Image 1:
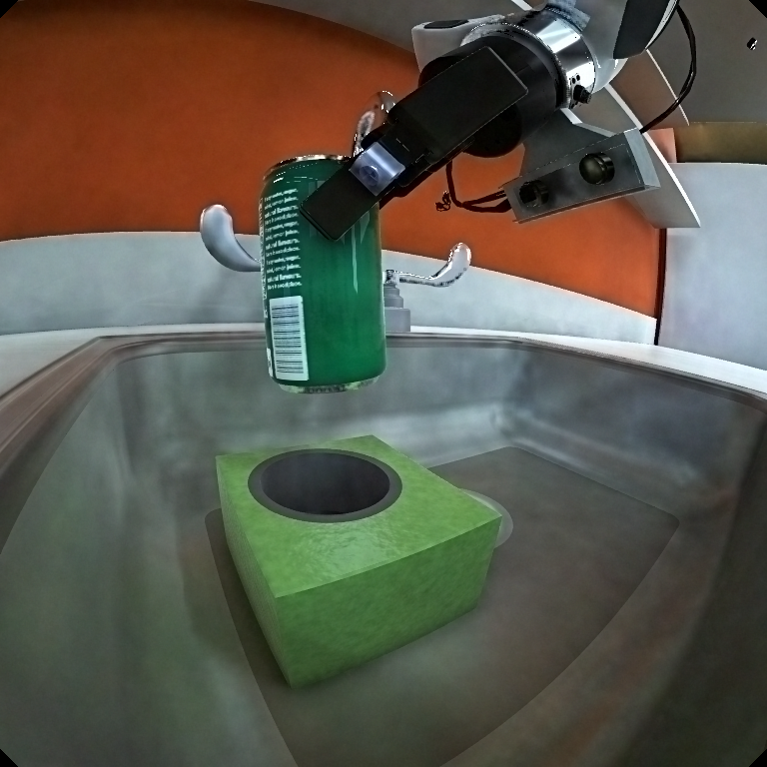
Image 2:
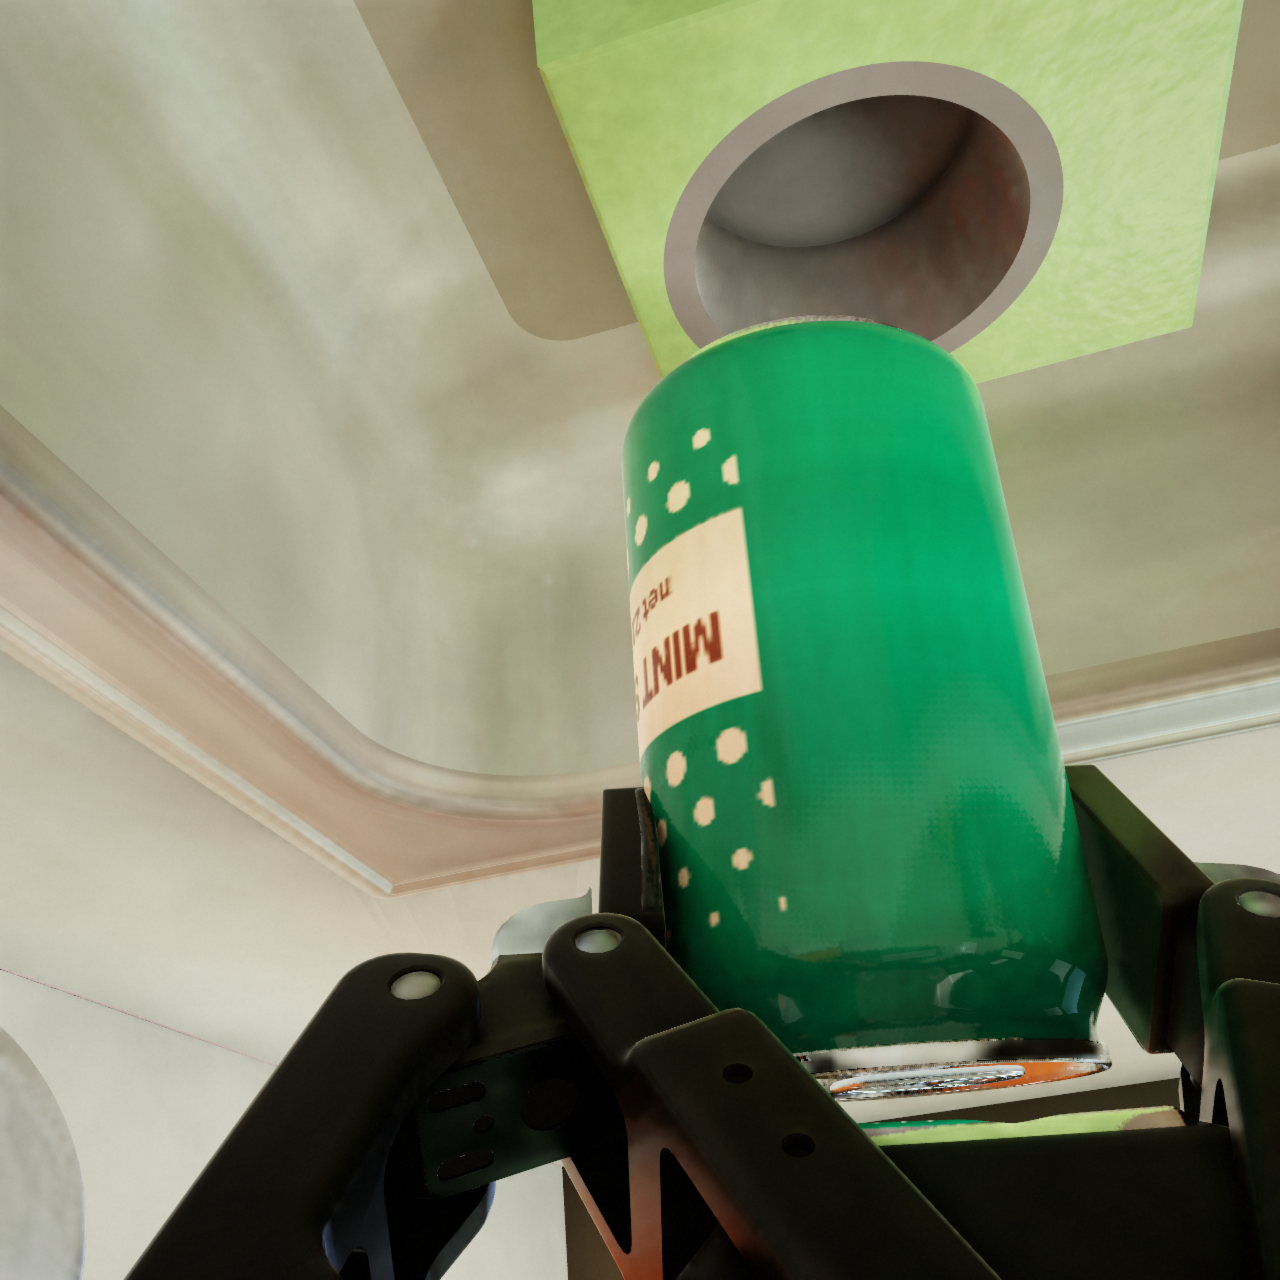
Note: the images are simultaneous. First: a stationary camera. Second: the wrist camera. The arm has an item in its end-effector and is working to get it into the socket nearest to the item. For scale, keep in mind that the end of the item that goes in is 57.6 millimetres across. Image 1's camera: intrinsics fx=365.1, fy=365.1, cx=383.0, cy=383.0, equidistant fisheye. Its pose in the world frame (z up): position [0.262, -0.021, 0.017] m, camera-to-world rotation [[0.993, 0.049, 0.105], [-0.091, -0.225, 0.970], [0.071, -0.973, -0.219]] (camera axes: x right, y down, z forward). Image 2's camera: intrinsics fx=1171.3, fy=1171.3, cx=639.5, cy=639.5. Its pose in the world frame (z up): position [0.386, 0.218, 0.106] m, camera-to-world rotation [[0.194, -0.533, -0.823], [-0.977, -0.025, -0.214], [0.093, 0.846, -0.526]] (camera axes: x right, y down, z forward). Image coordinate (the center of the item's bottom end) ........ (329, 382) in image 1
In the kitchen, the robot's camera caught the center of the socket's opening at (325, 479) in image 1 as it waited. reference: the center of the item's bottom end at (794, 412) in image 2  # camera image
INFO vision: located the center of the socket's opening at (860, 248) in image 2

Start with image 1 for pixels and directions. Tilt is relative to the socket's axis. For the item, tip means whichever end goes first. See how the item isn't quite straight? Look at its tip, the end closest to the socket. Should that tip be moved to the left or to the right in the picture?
Left
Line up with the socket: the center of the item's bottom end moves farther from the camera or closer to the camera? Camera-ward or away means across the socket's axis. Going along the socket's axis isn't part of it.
Closer
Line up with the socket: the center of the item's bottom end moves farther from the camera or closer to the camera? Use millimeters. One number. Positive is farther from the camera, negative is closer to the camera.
-20
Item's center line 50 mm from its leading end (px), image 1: (322, 279)
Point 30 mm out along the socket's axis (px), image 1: (326, 419)
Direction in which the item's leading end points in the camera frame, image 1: [0.05, 0.97, 0.22]
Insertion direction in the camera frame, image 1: [-0.07, 0.97, 0.22]
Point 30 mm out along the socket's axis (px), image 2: (894, 365)
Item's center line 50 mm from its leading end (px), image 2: (835, 695)
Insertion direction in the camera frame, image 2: [-0.09, -0.85, 0.53]
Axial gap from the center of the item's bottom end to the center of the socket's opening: 43 mm
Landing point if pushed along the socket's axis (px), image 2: (756, 238)
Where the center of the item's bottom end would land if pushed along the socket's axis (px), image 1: (327, 461)
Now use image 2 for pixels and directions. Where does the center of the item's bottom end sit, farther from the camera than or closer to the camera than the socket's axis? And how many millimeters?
Closer, 10 mm
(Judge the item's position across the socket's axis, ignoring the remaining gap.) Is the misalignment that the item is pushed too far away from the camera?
No
